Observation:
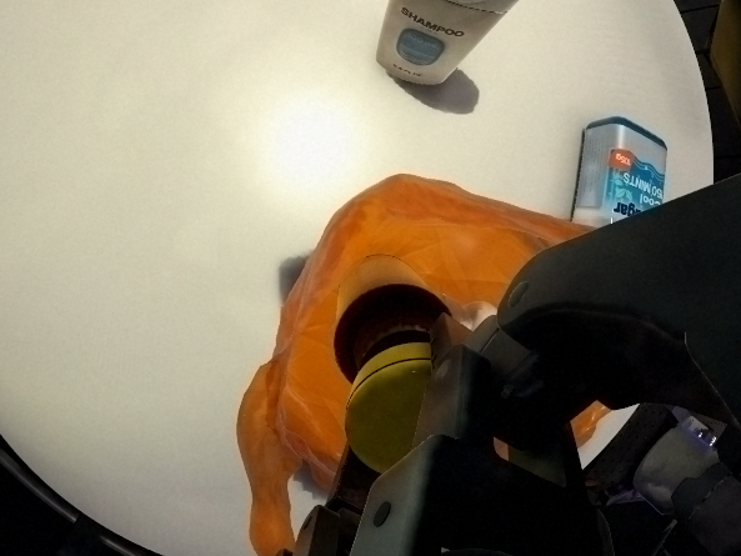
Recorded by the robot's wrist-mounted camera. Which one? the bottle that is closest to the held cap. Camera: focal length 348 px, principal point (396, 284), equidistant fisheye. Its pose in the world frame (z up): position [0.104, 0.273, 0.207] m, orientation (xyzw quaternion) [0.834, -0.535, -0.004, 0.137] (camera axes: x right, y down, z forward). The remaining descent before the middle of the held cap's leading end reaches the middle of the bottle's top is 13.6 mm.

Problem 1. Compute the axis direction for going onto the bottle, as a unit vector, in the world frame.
[0.00, 0.00, -1.00]
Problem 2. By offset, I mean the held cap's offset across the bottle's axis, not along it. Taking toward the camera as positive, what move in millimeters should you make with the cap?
2 mm
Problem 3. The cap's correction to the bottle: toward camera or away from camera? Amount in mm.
Toward camera, 2 mm.
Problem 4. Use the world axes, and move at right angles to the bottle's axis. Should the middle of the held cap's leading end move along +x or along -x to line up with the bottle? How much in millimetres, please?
2 mm +x
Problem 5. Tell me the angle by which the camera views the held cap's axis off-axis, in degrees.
34
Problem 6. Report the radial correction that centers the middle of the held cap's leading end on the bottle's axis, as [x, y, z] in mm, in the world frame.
[1.7, 1.2, 0.0]
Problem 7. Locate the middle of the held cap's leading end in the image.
(417, 402)
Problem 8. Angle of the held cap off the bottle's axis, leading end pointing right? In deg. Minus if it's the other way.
8
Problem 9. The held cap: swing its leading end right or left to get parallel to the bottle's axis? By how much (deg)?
8° left
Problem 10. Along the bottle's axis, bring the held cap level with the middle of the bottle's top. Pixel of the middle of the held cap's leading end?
(409, 380)
